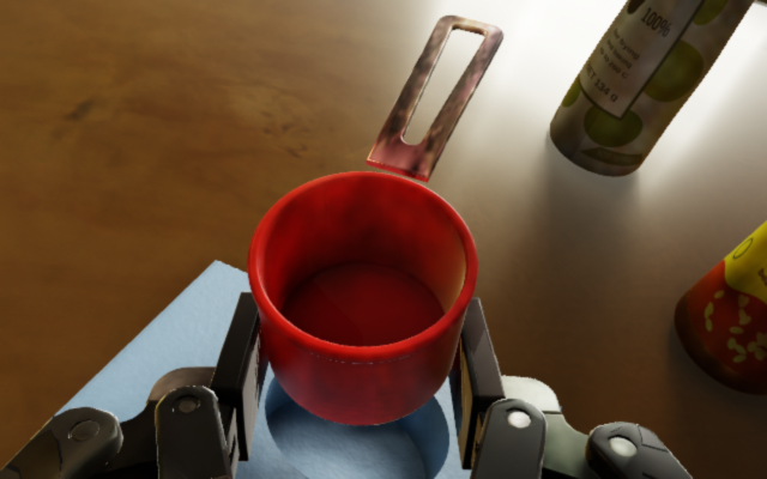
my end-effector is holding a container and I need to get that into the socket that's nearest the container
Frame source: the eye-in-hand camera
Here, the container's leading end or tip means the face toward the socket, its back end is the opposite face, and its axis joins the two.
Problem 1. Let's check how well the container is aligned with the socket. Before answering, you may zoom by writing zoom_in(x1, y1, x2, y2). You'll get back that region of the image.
zoom_in(180, 59, 600, 479)
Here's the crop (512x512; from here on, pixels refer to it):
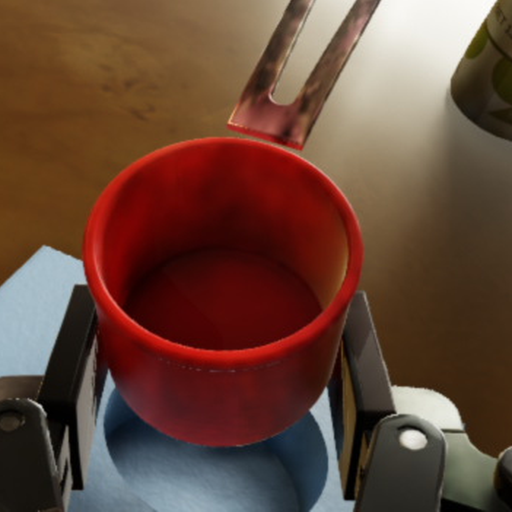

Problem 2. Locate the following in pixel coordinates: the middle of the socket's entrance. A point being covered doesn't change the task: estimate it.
(218, 433)

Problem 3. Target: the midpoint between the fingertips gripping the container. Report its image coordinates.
(222, 316)

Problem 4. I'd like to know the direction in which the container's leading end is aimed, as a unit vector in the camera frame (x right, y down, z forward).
[-0.04, 0.61, 0.79]

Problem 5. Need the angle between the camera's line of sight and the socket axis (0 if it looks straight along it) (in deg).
44°

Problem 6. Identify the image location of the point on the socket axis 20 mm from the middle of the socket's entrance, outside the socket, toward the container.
(242, 373)

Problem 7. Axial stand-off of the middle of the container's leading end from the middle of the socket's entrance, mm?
28 mm

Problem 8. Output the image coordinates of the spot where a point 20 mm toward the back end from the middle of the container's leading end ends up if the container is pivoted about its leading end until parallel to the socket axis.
(247, 265)

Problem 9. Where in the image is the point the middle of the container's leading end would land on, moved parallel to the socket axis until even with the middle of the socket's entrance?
(189, 426)

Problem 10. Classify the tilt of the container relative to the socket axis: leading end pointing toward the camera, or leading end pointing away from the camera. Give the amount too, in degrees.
away, 23°

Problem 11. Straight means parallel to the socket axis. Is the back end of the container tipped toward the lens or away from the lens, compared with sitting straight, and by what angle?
Toward the lens, 23°

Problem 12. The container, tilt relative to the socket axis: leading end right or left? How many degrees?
right, 9°

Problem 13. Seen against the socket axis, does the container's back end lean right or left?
left

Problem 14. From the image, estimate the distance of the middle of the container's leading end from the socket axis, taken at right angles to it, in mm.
7 mm
